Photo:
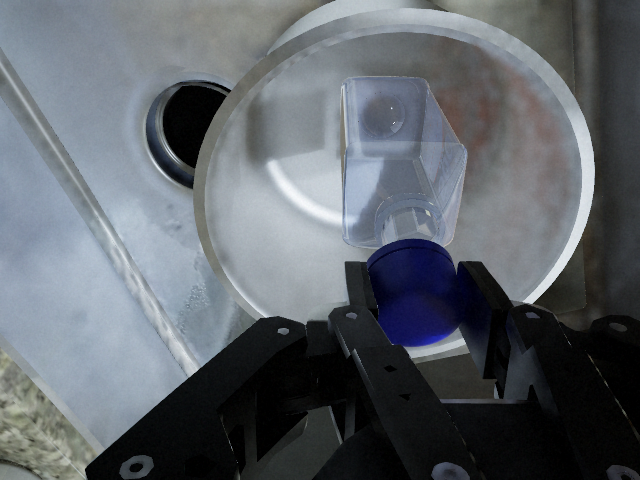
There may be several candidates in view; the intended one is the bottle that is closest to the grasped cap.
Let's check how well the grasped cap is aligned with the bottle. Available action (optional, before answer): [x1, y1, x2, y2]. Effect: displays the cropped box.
[270, 100, 520, 350]
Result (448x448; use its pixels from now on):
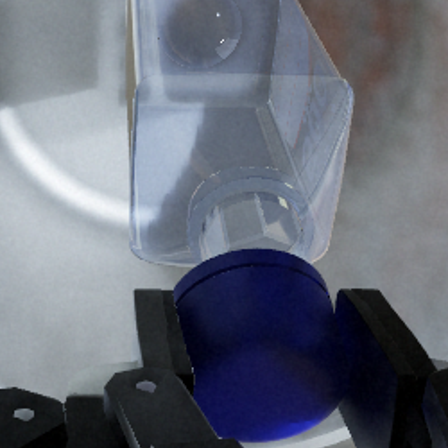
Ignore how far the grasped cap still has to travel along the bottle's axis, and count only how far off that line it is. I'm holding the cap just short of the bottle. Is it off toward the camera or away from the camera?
It's off toward the camera.
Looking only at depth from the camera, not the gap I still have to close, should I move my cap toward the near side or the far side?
Toward the far side.
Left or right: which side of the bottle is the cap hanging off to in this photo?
left
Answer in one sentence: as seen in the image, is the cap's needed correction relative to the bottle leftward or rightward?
Its needed correction is rightward.
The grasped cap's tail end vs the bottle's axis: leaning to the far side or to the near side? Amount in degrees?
far side, 8 deg
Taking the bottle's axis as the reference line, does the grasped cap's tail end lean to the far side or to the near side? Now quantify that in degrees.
far side, 8 deg
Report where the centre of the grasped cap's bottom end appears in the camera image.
[246, 309]
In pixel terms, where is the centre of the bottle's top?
[261, 279]
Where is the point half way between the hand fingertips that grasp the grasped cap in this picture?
[251, 331]
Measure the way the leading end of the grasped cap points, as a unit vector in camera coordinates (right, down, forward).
[-0.01, -0.66, 0.76]
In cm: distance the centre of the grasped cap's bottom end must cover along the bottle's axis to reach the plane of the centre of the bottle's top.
3.2 cm
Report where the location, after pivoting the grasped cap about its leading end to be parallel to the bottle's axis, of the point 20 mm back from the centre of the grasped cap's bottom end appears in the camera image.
[261, 377]
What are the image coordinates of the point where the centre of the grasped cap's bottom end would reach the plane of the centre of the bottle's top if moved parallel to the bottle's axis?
[228, 224]
